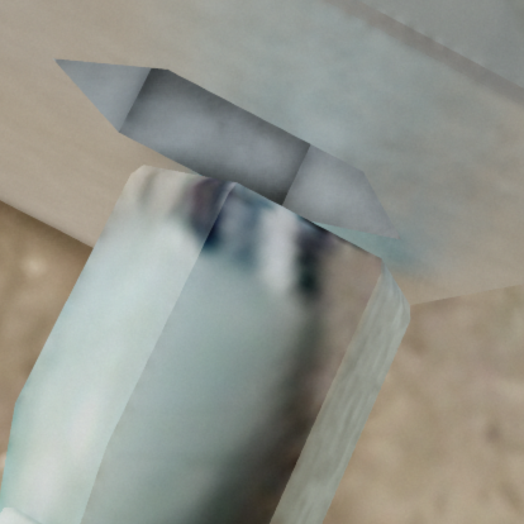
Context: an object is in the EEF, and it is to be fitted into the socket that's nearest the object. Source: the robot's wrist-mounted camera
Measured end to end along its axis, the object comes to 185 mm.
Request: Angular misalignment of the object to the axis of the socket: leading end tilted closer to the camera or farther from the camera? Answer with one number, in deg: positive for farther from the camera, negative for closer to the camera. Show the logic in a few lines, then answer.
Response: Leading end at [278, 234]
20 mm back along its center line: [173, 449]
If it were straight, that would be at [176, 450]
The difference has a component of 0.1 px closer to the camera
At about 0.58 px/mm, that's 0.1 / 0.58 = 0.2 mm
Its tail end leans asin(0.2 / 20) = 1° that way, so its leading end points farther from the camera
Answer: 1

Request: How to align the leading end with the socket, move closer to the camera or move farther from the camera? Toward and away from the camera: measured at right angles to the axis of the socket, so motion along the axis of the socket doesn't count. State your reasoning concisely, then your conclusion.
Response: Leading end at [278, 234], socket at [228, 150]
Gap along the axis ≈ 1.9 mm
Pushed straight in, it lands at [287, 214]
Its miss has a component of 32.6 px farther from the camera
Scale that way ≈ 2.57 px/mm
Offset = 32.6 / 2.57 = 12.7 mm
Answer: closer

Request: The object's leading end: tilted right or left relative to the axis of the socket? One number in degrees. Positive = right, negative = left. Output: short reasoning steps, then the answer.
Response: Leading end at [278, 234]
20 mm back along its center line: [173, 449]
If it were straight, that would be at [176, 450]
The difference has a component of 3.5 px left
At about 12.17 px/mm, that's 3.5 / 12.17 = 0.3 mm
Its tail end leans asin(0.3 / 20) = 1° that way, so its leading end points right
Answer: 1

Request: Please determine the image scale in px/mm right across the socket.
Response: 12.7

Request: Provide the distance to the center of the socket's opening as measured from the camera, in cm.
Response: 12.3 cm

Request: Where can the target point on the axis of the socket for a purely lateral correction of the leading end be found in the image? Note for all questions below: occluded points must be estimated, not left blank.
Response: [218, 171]

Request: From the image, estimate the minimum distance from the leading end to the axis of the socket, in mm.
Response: 14.3

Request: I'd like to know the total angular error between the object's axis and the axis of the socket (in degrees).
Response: 1
